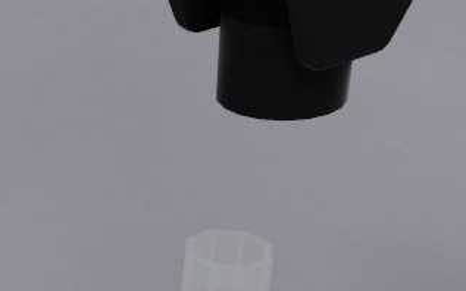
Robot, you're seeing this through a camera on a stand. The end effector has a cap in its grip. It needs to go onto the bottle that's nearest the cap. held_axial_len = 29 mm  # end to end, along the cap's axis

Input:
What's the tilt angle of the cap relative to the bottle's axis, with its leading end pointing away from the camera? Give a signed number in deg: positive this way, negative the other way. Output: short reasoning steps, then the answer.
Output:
If it were straight, the cap would be seen about 71° from end-on
It's seen about 68° from end-on
Its top leans 71 - 68 = 3° nearer to the camera, so its leading end points further from the camera
=> 3
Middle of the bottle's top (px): (229, 248)
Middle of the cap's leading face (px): (280, 96)
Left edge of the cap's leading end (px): (215, 94)
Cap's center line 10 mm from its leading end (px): (287, 28)
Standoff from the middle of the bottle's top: 24.4 mm
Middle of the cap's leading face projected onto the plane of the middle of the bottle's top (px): (261, 247)
